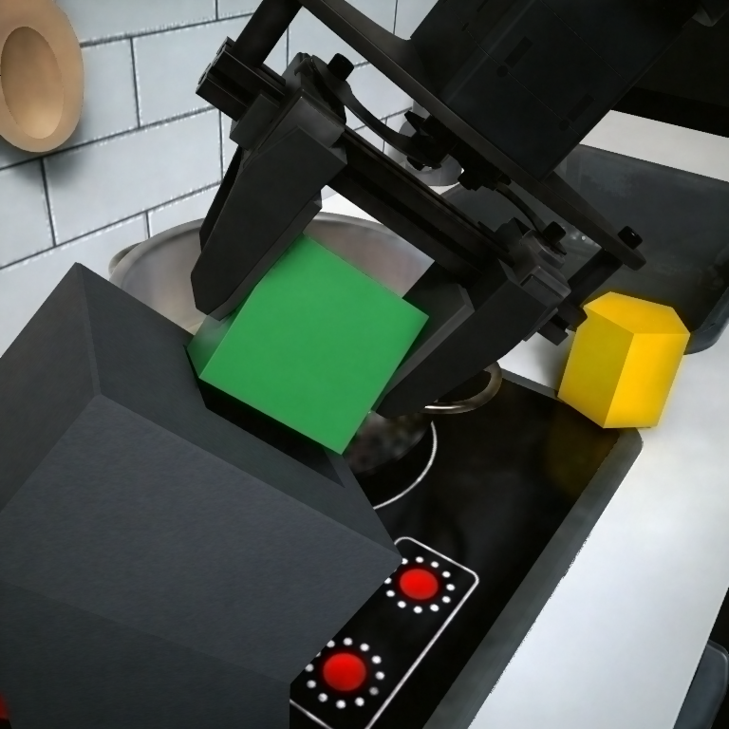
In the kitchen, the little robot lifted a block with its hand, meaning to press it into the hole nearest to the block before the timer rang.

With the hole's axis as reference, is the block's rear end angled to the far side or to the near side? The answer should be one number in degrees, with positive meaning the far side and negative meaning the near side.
5
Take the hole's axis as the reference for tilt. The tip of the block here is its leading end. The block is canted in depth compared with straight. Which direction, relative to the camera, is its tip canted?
Toward the camera
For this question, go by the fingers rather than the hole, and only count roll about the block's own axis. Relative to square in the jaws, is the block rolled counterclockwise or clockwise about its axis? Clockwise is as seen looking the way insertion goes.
Clockwise
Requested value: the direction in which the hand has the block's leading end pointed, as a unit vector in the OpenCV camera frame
[-0.54, 0.84, 0.06]
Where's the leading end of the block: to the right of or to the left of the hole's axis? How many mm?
3 mm left
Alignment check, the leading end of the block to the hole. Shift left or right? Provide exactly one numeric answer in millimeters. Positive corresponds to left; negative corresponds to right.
-3
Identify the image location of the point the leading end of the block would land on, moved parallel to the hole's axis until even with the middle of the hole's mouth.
x=251, y=412
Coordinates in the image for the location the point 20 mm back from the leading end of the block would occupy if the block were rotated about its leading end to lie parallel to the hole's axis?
x=317, y=336
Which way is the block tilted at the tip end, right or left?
Right
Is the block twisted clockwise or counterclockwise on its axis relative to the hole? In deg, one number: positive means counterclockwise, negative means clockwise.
-10
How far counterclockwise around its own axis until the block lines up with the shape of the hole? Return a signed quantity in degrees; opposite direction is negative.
10
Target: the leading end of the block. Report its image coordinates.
x=261, y=400
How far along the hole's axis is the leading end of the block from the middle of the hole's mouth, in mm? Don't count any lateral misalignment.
4 mm
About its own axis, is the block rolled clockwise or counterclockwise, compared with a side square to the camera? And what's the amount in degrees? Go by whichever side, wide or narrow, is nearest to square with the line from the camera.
18° counterclockwise
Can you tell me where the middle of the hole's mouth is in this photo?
x=263, y=415
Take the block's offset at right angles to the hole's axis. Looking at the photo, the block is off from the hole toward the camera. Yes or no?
Yes
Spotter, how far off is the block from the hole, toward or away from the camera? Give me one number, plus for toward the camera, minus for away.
+5 mm
